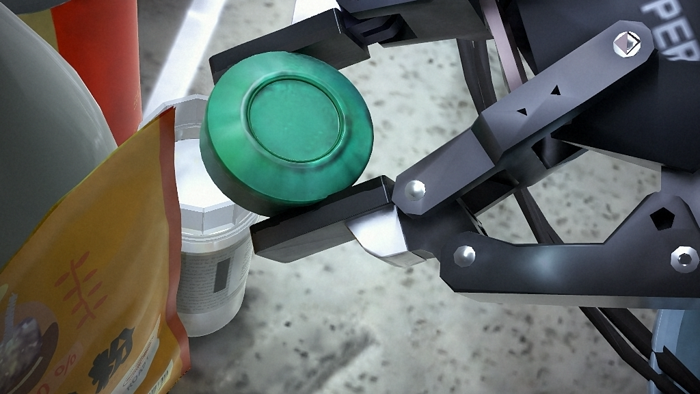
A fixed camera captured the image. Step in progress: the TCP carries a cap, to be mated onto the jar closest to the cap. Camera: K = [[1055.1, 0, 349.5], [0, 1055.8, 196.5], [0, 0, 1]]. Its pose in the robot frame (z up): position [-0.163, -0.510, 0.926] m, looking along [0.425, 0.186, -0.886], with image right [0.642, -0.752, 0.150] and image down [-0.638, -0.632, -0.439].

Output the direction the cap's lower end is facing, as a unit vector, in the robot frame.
[-0.01, 0.14, -0.99]
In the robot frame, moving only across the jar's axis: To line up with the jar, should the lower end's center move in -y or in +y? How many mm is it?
17.4 mm +y
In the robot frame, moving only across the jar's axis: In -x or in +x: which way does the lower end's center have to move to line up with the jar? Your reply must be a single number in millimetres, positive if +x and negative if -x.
-10.3
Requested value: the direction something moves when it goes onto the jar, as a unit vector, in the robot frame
[0.00, 0.00, -1.00]
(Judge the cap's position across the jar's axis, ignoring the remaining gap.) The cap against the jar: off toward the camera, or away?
toward the camera
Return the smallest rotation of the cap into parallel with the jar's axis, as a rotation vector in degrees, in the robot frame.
[-8, -1, 0]
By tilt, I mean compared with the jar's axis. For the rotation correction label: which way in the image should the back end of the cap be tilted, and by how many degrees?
Left, 7°
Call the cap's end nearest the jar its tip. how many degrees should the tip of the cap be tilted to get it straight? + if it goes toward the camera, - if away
+4°
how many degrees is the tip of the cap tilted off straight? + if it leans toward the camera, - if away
-4°
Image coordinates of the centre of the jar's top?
x=200, y=150
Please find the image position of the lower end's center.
x=278, y=147
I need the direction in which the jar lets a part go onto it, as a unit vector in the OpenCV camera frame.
[-0.15, 0.44, 0.89]
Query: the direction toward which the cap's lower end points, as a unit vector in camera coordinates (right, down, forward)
[-0.26, 0.36, 0.90]
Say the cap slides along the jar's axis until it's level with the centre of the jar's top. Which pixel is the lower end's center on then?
x=274, y=167
